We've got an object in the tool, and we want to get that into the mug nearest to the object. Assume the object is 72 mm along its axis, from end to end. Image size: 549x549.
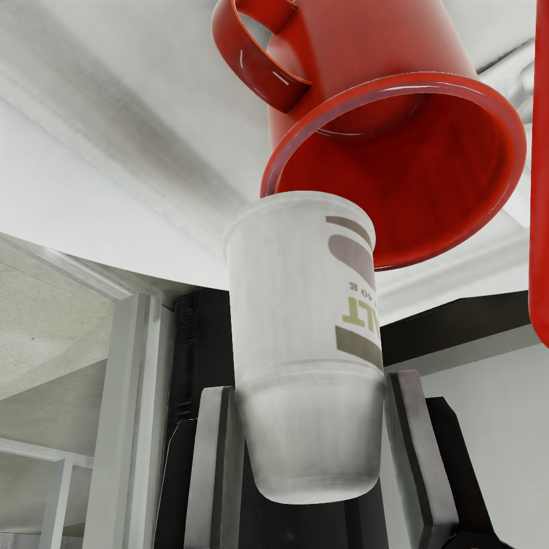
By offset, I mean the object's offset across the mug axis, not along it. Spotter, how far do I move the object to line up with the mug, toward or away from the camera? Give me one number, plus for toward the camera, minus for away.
-17.8 mm
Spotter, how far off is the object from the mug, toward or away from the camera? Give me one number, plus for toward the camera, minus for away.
+17.8 mm
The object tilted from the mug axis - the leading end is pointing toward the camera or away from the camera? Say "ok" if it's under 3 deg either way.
ok
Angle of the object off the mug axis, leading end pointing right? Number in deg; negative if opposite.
1
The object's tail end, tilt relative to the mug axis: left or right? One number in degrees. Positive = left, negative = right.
1
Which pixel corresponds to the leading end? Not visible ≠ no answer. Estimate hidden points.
(298, 243)
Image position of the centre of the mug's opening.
(392, 198)
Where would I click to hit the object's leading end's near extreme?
(281, 191)
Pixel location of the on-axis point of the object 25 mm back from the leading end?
(304, 315)
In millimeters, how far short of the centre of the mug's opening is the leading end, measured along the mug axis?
25.9 mm
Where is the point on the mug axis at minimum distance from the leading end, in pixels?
(407, 257)
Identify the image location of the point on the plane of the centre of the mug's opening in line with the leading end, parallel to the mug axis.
(292, 181)
